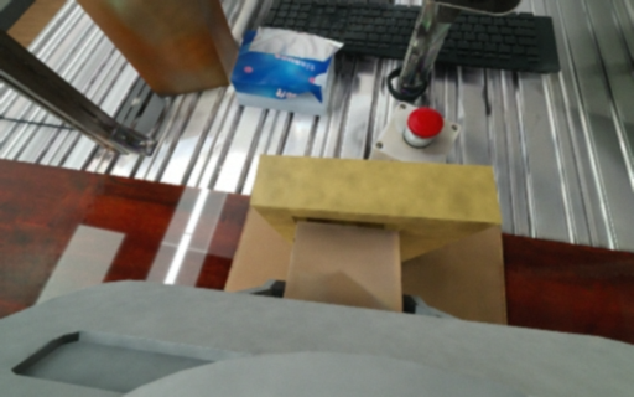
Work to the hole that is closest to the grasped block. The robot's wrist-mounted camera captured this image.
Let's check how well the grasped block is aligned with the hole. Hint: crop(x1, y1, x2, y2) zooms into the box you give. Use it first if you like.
crop(230, 170, 430, 370)
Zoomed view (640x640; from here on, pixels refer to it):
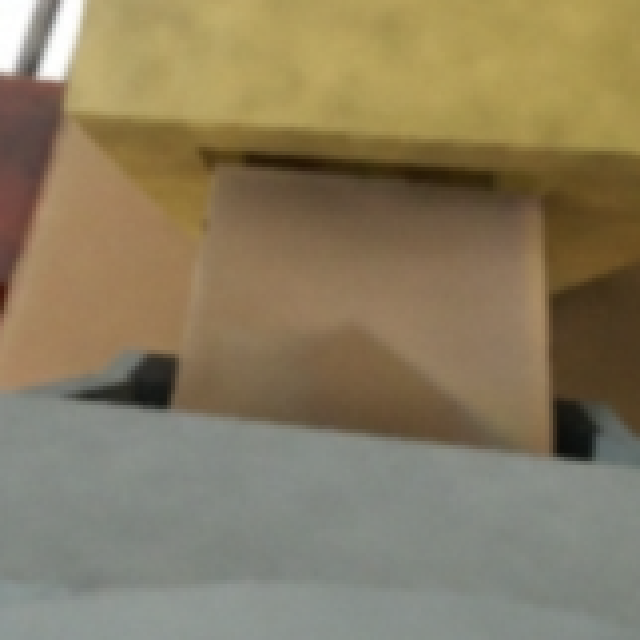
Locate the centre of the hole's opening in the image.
(367, 202)
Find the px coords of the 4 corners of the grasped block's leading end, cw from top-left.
(214, 160), (545, 193), (482, 281), (244, 255)
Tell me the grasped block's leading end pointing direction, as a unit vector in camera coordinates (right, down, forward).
[0.13, -0.87, 0.47]
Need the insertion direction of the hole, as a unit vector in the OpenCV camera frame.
[0.10, -0.93, 0.35]
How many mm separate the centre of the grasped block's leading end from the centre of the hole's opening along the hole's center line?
4.7 mm
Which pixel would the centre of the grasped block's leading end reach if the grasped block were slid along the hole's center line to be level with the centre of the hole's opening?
(369, 208)
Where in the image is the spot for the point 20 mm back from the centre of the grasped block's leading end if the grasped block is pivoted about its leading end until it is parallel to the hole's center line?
(362, 328)
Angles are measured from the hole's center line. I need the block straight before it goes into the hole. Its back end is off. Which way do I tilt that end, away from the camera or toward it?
Away from the camera.
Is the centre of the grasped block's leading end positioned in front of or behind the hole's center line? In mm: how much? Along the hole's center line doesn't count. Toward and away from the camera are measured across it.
Hard to tell from this view: probably between 0.0 mm and 16.0 mm behind. A closer look or another angle would help.
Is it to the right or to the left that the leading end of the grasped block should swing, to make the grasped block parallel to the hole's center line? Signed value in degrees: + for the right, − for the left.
-0.9
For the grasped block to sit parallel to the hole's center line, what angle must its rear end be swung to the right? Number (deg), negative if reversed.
0.9
